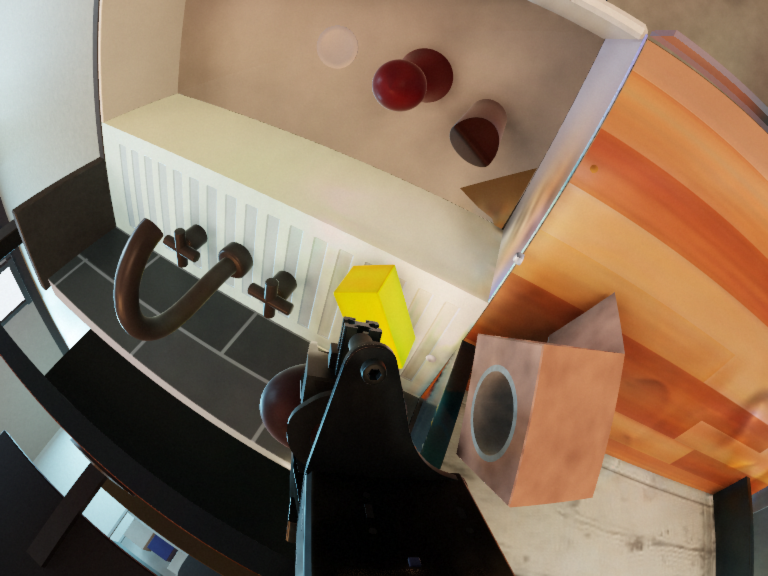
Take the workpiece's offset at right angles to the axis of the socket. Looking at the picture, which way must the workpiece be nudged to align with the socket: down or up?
Up
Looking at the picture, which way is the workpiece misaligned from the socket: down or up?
Down
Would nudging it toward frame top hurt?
No
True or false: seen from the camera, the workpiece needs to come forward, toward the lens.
False
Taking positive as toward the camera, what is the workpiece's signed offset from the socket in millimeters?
+3.1 mm
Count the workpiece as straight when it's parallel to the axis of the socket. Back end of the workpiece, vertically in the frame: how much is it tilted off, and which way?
4°, down
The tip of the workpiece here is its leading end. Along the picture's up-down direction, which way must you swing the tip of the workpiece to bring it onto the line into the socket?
Downward
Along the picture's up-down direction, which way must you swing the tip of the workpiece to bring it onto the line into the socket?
Downward
